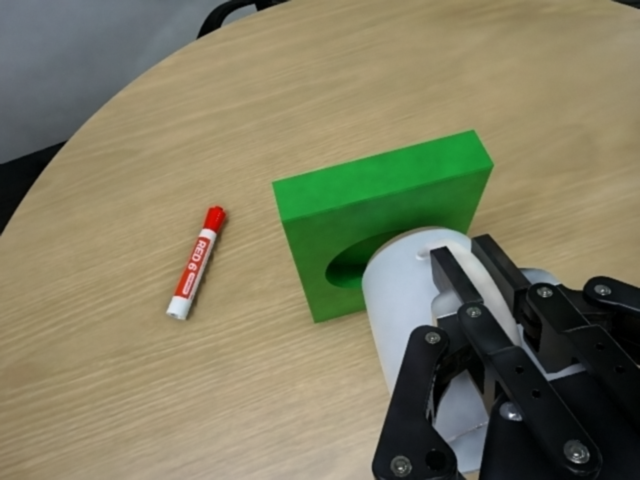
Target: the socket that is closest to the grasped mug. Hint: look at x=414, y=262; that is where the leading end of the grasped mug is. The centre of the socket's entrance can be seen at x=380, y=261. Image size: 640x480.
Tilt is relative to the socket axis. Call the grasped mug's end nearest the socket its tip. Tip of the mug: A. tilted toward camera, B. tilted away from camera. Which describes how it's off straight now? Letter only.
B
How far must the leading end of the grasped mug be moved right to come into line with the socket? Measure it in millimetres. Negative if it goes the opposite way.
-21.8
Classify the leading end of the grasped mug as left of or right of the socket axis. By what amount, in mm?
Right, 21.8 mm
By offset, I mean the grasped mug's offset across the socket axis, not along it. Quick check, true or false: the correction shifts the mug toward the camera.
False
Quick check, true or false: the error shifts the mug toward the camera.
True
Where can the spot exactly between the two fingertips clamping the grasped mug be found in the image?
x=459, y=258
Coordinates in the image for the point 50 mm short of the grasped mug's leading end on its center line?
x=443, y=323
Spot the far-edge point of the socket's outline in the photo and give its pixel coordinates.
x=389, y=280
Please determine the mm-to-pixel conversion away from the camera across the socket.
0.6
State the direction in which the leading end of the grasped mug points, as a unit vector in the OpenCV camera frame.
[-0.22, -0.72, 0.66]
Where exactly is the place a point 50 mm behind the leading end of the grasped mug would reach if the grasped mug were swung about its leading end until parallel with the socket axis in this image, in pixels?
x=441, y=330
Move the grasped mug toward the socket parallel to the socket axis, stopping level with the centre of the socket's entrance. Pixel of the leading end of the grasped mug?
x=407, y=246
